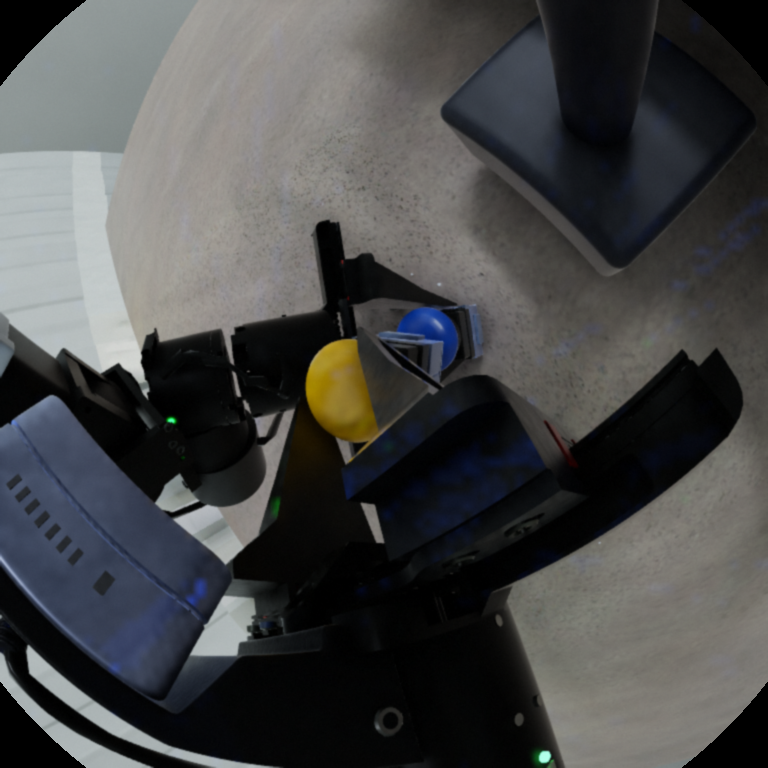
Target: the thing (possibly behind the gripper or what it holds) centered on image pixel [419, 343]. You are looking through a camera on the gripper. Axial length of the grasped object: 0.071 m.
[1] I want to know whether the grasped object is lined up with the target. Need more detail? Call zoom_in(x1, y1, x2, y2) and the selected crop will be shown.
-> zoom_in(230, 240, 460, 470)
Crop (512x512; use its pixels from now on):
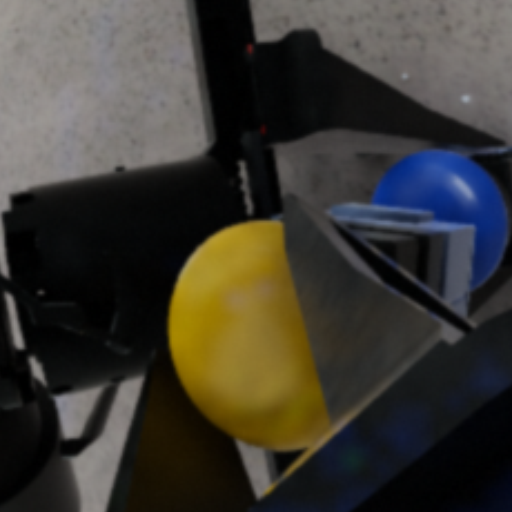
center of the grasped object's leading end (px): (394, 289)
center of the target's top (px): (422, 230)
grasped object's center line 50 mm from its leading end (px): (297, 327)
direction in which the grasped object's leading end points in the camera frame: [0.43, -0.18, 0.89]
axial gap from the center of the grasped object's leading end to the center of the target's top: 16 mm
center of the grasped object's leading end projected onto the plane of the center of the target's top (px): (421, 278)
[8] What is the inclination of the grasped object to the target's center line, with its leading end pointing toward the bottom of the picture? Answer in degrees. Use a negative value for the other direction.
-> +1.3
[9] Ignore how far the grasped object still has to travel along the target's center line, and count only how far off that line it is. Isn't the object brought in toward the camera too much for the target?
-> No
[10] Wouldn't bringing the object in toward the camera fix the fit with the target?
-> Yes
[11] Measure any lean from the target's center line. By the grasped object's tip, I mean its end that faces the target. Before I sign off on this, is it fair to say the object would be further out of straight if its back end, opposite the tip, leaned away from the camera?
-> No
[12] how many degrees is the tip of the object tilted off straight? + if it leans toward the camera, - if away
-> -6.7°
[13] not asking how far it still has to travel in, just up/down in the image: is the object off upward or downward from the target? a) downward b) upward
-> a
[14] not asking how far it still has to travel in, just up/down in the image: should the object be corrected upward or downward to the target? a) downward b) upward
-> b
